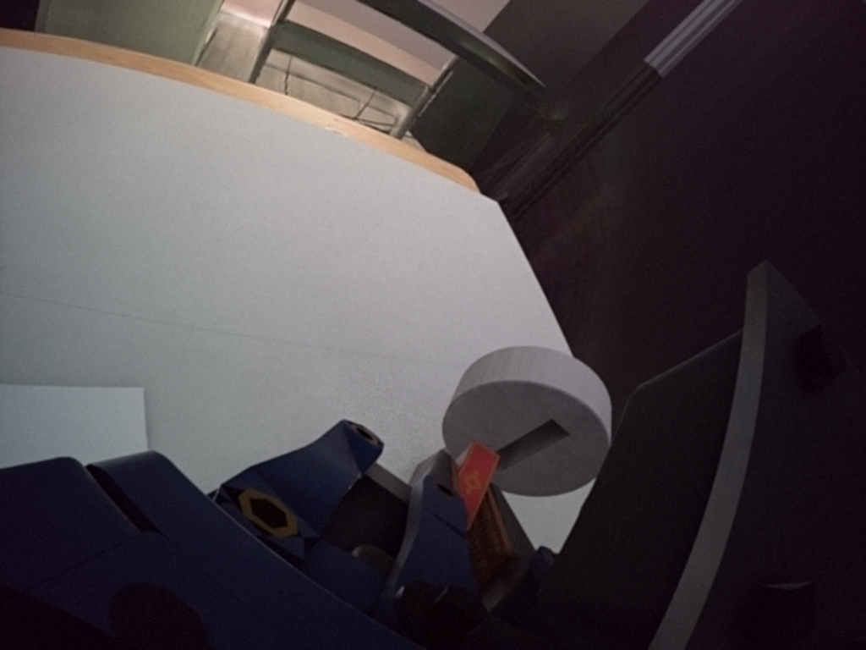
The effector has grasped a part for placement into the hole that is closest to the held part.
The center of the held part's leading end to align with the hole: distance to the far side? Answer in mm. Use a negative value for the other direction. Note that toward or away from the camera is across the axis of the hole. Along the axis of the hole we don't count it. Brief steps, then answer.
Leading end at (457, 478), hole at (523, 447)
Gap along the axis ≈ 34.1 mm
Pushed straight in, it lands at (481, 414)
Its miss has a component of 20.4 px to the near side
Scale that way ≈ 1.56 px/mm
Offset = 20.4 / 1.56 = 13.1 mm
Answer: 13.1
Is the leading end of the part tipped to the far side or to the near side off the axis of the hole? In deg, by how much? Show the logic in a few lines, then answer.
If it were straight, the part would be seen about 56° from end-on
It's seen about 51° from end-on
Its back end leans 56 - 51 = 5° to the near side, so its leading end points to the far side
Answer: Far side, 5°
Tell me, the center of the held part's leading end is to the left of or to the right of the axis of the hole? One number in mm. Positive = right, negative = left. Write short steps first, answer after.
Leading end at (457, 478), hole at (523, 447)
Gap along the axis ≈ 34.1 mm
Pushed straight in, it lands at (481, 414)
Its miss has a component of 49.9 px left
Scale that way ≈ 2.32 px/mm
Offset = 49.9 / 2.32 = 21.5 mm
Answer: -21.5
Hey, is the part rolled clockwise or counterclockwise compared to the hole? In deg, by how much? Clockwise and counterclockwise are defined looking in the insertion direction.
Counterclockwise, 12°
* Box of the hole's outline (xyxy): [481, 418, 570, 472]
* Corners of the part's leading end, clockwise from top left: (474, 439), (500, 456), (444, 508), (422, 495)
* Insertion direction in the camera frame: [0.33, -0.52, 0.79]
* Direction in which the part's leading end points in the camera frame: [0.38, -0.43, 0.82]
